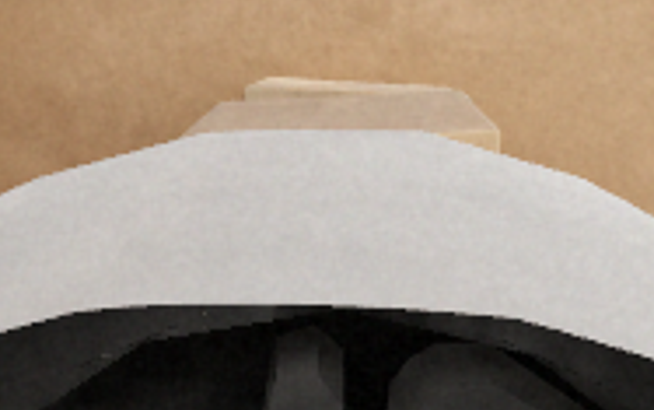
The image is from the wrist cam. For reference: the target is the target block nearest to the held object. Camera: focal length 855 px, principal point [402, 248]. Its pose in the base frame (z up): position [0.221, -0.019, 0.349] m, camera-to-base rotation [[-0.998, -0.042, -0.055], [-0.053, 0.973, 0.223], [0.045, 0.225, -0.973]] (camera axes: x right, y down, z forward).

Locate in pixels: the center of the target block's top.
[352, 206]
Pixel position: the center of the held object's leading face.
[348, 218]
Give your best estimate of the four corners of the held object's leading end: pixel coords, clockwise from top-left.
[218, 101], [460, 89], [466, 324], [244, 338]
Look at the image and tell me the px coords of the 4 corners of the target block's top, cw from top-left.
[240, 85], [473, 97], [457, 319], [237, 311]
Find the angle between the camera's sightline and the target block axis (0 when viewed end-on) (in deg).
10.2
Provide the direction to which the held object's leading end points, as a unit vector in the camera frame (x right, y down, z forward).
[-0.05, -0.30, 0.95]
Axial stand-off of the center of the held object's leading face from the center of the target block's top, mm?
Hard to tell from nearly end-on: about 0 to 17 mm. A look from the side would settle it.
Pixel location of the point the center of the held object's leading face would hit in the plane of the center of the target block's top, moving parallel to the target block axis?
[349, 210]
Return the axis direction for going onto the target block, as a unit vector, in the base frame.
[0.00, 0.00, -1.00]
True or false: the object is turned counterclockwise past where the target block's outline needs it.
True
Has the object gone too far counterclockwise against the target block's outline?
Yes
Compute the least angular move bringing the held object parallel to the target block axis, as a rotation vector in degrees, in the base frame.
[4, 1, 0]
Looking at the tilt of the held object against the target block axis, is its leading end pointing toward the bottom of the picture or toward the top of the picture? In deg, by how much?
4.2° up
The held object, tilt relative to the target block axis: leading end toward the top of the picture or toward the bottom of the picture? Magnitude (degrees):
4.2° up
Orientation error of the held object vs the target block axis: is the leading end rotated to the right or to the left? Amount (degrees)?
0.5° left
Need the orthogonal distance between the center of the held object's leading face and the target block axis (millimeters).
1.4
